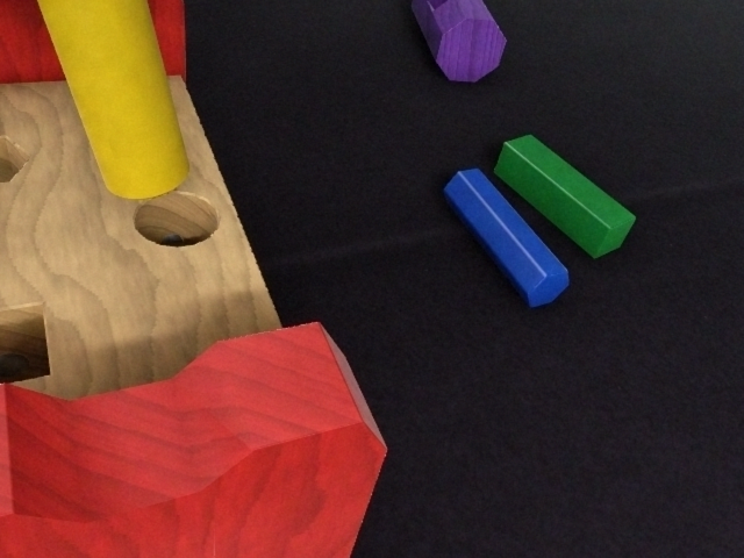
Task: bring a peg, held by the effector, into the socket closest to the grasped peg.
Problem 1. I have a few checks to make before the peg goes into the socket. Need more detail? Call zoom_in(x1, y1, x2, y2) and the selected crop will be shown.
zoom_in(0, 0, 350, 350)
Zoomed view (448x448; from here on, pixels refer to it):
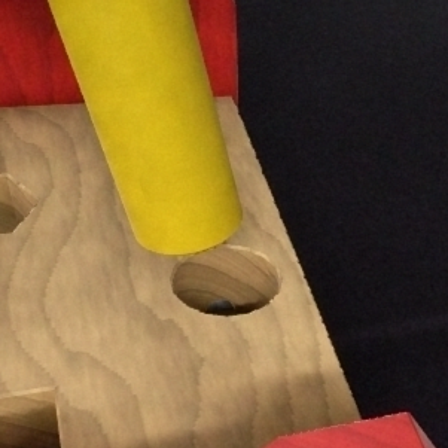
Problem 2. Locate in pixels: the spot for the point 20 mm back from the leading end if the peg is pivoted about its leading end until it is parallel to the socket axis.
[182, 105]
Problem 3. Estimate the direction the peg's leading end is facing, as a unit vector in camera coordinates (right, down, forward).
[0.03, 0.71, 0.70]
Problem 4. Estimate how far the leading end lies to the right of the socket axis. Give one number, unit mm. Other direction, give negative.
-4.8
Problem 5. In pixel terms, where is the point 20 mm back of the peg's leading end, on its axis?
[152, 103]
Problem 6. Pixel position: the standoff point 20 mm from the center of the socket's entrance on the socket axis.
[222, 171]
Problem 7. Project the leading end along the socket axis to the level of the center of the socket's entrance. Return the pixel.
[194, 279]
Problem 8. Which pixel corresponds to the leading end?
[190, 226]
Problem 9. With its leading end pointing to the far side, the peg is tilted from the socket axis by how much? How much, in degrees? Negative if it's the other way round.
-3
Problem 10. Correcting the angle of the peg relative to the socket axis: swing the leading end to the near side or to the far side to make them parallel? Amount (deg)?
3° to the far side
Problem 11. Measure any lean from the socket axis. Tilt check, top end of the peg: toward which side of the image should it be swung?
Right
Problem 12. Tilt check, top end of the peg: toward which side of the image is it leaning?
Left
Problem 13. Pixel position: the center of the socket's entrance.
[226, 279]
